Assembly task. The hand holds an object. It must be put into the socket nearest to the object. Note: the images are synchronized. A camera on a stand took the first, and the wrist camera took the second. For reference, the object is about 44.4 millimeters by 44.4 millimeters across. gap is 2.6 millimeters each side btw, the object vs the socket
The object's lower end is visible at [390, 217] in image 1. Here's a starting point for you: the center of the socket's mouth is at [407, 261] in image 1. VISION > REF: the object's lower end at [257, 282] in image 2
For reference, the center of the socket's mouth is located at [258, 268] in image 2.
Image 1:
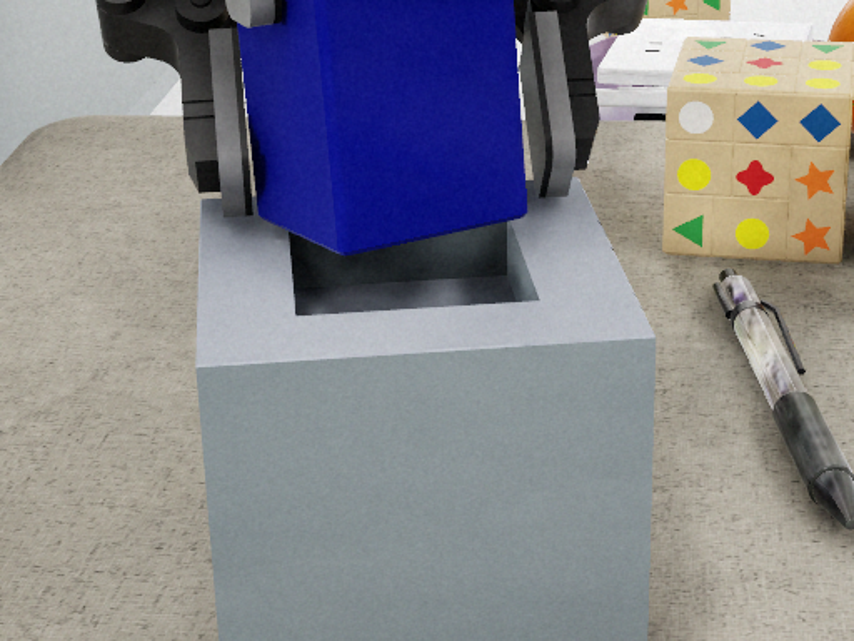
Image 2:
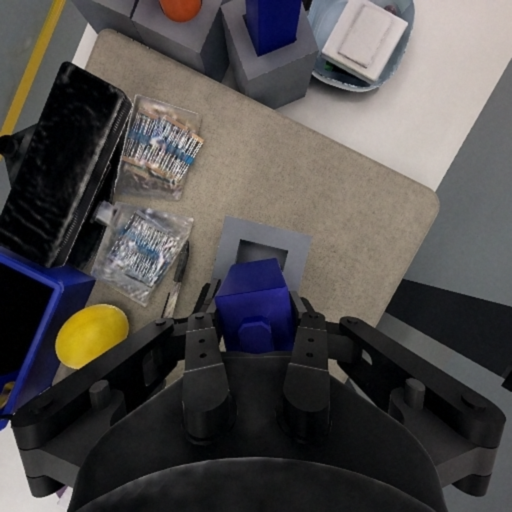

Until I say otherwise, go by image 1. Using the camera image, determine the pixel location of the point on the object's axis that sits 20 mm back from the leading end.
[382, 126]

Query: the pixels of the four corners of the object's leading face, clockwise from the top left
[256, 218], [432, 182], [530, 217], [342, 257]

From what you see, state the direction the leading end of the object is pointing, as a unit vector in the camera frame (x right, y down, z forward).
[0.08, 0.95, 0.30]

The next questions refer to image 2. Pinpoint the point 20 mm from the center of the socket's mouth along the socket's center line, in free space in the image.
[258, 271]

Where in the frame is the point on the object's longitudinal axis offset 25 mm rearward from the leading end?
[257, 292]

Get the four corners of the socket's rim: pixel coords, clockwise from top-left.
[240, 238], [288, 250], [276, 298], [228, 286]

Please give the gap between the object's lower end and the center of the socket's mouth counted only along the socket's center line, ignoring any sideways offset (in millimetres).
5

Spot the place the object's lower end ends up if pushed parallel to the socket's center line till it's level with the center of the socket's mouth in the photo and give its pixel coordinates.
[257, 281]

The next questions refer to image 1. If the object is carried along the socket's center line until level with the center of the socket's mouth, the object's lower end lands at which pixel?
[391, 239]

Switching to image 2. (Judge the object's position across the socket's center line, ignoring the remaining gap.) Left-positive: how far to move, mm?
-1 mm

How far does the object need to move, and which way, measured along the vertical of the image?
13 mm toward the top

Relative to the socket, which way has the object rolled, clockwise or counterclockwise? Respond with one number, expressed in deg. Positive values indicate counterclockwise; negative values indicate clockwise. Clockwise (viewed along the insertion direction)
+23

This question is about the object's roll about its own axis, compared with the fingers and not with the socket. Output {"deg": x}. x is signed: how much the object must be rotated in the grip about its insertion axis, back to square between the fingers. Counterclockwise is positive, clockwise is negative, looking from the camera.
{"deg": -9}

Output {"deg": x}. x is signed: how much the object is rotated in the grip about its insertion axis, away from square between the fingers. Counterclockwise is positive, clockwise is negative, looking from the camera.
{"deg": 9}

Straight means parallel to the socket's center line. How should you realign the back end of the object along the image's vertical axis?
Tilt it up

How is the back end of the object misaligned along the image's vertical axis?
Tilted down

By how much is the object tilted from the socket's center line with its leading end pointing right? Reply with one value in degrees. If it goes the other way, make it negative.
0

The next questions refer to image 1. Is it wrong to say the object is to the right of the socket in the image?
Yes

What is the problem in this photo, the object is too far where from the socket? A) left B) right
A

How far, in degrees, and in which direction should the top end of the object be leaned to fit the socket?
3° to the right

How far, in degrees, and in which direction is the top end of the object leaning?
3° to the left
